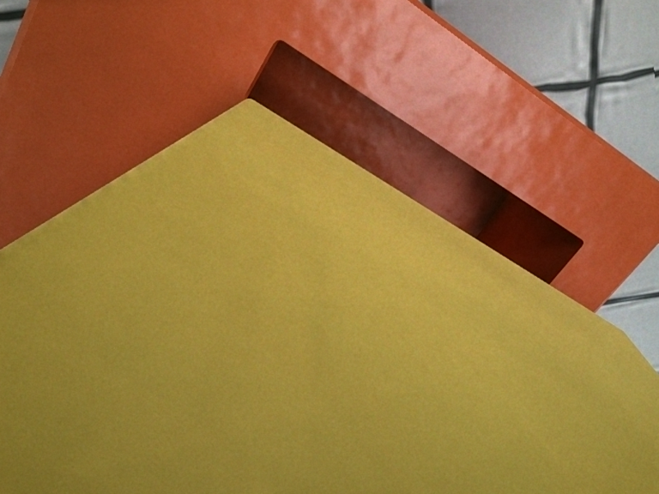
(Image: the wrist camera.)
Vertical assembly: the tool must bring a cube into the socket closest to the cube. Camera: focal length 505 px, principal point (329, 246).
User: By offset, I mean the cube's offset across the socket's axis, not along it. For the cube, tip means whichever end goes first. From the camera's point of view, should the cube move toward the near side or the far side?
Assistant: Toward the near side.
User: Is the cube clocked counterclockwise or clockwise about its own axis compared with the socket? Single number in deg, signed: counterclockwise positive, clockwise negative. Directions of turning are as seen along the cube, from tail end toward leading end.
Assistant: +1
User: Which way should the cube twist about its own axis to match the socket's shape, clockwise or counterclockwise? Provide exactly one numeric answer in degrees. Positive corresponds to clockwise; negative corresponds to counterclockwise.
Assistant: +1
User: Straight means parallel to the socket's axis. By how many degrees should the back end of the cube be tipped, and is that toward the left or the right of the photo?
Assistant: 9°, toward the right.
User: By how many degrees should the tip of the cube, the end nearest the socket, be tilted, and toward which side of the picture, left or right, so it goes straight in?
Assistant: 9° to the left
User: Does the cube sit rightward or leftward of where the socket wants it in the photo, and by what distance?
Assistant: Leftward, 4.3 mm
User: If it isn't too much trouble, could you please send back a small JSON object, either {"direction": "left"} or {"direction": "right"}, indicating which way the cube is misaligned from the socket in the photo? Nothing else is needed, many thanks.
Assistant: {"direction": "left"}
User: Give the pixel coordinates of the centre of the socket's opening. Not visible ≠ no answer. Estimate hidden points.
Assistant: (342, 297)
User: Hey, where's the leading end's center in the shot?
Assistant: (331, 371)
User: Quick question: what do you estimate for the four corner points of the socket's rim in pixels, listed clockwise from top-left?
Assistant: (277, 36), (585, 242), (386, 475), (103, 352)
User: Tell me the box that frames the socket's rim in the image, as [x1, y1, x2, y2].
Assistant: [103, 36, 585, 475]
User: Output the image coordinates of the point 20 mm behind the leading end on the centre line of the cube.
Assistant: (319, 459)
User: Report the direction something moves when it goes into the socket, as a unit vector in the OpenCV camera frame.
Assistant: [-0.07, -0.38, 0.92]
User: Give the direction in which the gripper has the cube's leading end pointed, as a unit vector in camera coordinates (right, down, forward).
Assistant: [0.08, -0.41, 0.91]
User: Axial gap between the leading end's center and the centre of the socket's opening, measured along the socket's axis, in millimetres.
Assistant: 15.1 mm
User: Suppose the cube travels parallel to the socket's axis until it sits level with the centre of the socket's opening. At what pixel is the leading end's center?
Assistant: (325, 327)
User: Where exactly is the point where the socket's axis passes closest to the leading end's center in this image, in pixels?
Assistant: (350, 338)
